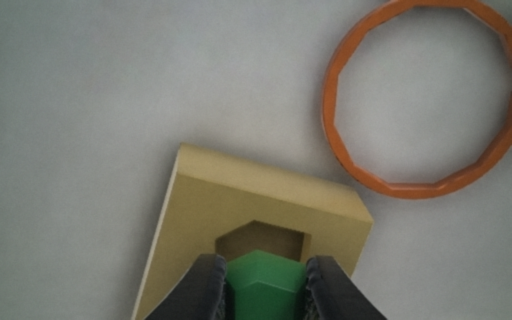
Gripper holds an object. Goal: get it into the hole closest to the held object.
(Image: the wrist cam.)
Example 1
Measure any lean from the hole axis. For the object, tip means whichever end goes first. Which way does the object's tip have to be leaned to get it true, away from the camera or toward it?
Toward
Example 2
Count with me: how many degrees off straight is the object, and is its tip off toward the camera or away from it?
10 degrees, away from the camera.
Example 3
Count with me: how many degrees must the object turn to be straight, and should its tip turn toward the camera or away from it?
10 degrees, toward the camera.
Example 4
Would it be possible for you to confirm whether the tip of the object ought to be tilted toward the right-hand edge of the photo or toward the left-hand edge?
It ought to be tilted toward the left-hand edge.
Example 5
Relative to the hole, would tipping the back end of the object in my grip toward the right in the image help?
Yes
